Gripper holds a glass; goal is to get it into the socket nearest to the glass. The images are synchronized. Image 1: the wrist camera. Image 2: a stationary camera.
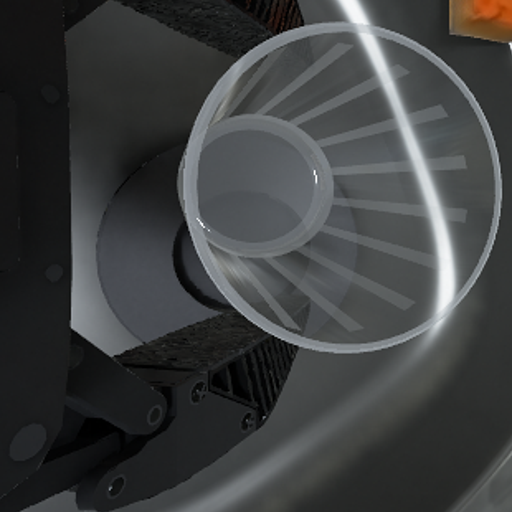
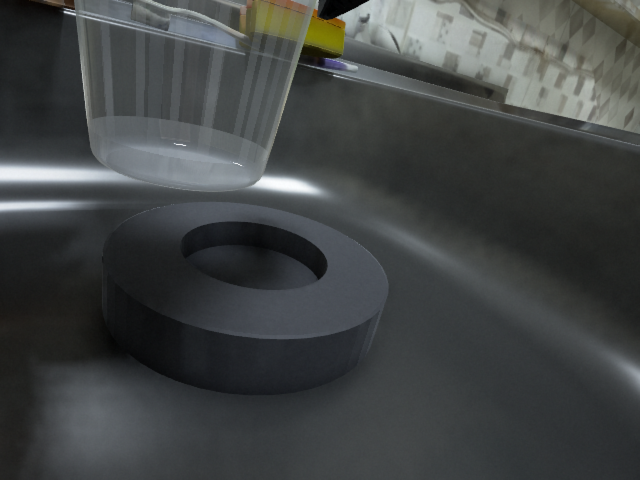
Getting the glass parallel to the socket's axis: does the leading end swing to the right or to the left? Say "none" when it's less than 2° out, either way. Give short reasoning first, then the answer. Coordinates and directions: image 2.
Leading end at (182, 167)
50 mm back along its center line: (196, 28)
If it were straight, that would be at (194, 28)
The difference has a component of 2.5 px to the right
At about 3.07 px/mm, that's 2.5 / 3.07 = 0.8 mm
Its back end leans asin(0.8 / 50) = 1° that way, so its leading end points to the left
Answer: none
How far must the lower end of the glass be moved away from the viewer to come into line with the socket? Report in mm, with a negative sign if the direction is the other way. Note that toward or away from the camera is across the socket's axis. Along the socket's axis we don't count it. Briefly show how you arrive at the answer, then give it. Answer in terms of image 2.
Image 2: leading end at (182, 167), socket at (256, 250)
Image 1: leading end at (256, 186), socket at (247, 252)
Let g be the gap along the axis, d the offset away from image 2's camera, and s the offset to the right in image 2
s ≈ -34.8 mm
In image 2 it looks 27.7 mm out along the axis: 0.9 g + 0.43 d + 0.05 s = 27.7
In image 1 it looks -10.1 mm out along the axis: 0.23 g + 0.87 d + 0.44 s = -10.1
Solving: g = 34.2 mm, d = -3.0 mm
Answer: +3.0
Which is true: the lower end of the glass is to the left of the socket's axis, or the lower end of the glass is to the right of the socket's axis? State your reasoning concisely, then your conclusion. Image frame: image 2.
Leading end at (182, 167), socket at (256, 250)
Gap along the axis ≈ 33.9 mm
Pushed straight in, it lands at (175, 243)
Its miss has a component of 81.3 px to the left
Scale that way ≈ 2.34 px/mm
Offset = 81.3 / 2.34 = 34.7 mm
Answer: Left
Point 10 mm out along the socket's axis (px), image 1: (251, 254)
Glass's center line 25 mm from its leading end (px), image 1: (271, 187)
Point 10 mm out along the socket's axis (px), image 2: (260, 230)
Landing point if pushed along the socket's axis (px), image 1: (240, 187)
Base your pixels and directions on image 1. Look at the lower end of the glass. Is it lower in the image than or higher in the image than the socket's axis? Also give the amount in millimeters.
Higher, 34.9 mm
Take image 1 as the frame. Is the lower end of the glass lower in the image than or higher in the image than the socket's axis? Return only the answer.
Higher
